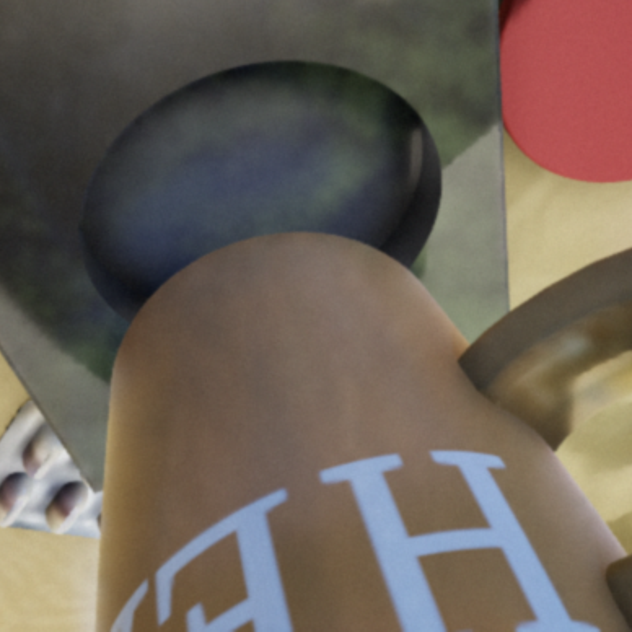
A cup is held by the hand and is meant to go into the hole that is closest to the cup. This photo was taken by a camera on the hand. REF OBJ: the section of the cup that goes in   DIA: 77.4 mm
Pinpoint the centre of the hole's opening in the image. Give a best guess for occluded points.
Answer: (267, 224)
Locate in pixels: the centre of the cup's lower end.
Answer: (280, 371)
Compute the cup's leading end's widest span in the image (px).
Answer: 328 px
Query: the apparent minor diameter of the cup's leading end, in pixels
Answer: 254 px
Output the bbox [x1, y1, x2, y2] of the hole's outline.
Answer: [78, 60, 441, 350]
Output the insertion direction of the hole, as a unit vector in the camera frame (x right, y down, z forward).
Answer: [-0.24, -0.67, 0.70]
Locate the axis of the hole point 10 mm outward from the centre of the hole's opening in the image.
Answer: (277, 255)
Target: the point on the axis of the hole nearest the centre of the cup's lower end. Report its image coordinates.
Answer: (280, 264)
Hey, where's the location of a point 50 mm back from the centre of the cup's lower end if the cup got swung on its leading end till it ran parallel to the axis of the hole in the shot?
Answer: (338, 566)
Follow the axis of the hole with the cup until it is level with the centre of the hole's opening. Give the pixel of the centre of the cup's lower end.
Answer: (268, 331)
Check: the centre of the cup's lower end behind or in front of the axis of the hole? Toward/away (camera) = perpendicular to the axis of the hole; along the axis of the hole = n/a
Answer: Behind
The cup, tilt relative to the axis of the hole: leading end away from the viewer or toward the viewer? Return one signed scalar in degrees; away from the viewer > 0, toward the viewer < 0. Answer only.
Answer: 11
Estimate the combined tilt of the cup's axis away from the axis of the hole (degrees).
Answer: 11°
